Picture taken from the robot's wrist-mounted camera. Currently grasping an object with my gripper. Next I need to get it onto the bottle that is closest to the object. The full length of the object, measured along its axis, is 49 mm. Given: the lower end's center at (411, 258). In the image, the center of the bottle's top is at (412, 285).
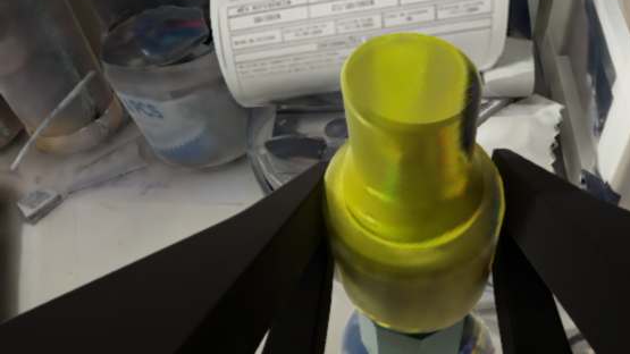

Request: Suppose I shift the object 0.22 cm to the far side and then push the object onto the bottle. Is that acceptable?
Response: Not yet. Swing the object's upper end 7.2 deg to the far side, pivoting on its lower end. Then make that move, and guide it straight on.
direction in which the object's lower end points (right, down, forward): [0.07, 0.59, 0.80]
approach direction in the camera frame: [0.06, 0.69, 0.72]
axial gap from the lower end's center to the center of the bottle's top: 1.35 cm
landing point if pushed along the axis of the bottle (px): (411, 295)
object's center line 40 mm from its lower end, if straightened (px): (411, 96)
